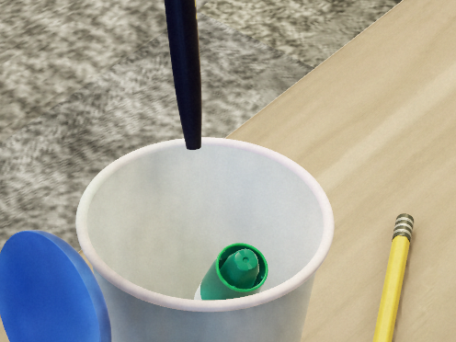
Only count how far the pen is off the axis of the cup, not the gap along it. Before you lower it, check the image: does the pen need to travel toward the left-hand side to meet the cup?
No

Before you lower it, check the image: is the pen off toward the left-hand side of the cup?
Yes

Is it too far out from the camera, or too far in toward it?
Too far out from the camera, 3.8 mm.

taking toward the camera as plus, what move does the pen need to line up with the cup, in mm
+3.8 mm

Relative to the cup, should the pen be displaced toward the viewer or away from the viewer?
Toward the viewer

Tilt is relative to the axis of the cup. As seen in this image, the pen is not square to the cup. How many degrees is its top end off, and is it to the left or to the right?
6.1 degrees, to the left

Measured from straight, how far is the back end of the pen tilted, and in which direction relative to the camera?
15.5°, away from the camera

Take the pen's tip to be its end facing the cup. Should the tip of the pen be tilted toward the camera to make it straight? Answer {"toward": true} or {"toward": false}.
{"toward": false}

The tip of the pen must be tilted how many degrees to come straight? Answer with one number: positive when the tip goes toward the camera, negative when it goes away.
-15.5°
